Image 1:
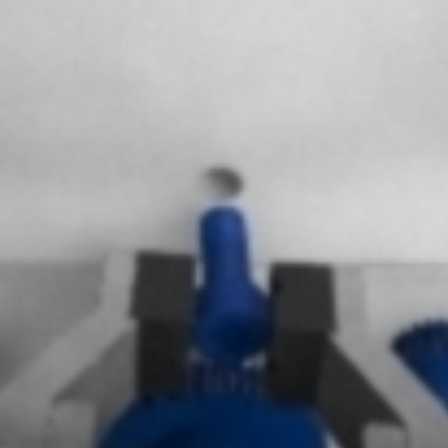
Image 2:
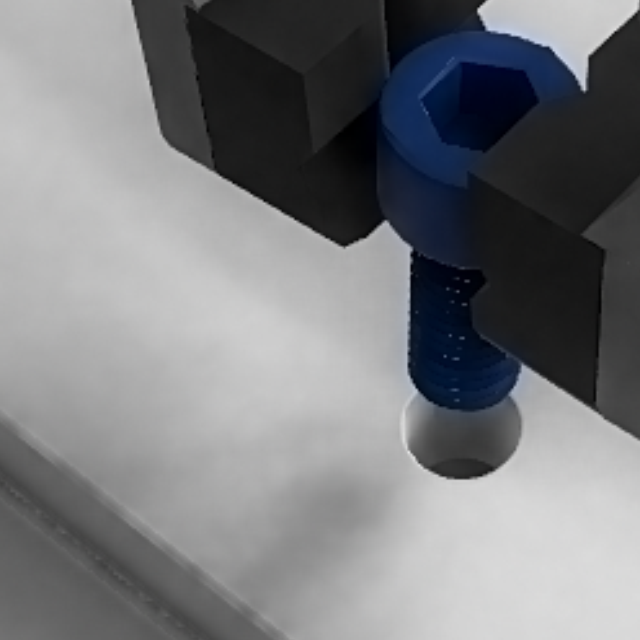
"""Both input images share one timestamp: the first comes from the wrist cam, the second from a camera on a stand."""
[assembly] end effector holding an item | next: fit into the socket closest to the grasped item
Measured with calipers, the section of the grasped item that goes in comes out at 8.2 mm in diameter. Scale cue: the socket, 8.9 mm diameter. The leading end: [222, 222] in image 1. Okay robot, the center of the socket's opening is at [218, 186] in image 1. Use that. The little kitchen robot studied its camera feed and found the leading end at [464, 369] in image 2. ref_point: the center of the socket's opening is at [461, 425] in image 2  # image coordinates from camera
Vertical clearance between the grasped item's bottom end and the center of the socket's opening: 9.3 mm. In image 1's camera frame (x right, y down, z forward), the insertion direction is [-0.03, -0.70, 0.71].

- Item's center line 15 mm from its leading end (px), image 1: [227, 281]
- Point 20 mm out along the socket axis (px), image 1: [224, 266]
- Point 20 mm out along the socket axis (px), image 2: [461, 285]
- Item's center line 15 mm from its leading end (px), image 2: [473, 240]
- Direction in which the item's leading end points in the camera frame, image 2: [-0.02, 0.49, 0.87]
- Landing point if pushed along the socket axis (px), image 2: [464, 430]
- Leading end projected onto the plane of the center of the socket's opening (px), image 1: [220, 186]

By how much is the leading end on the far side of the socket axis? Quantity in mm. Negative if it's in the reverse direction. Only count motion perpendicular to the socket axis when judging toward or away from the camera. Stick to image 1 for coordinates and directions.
0.2

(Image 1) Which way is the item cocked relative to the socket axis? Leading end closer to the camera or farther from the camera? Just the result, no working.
Farther
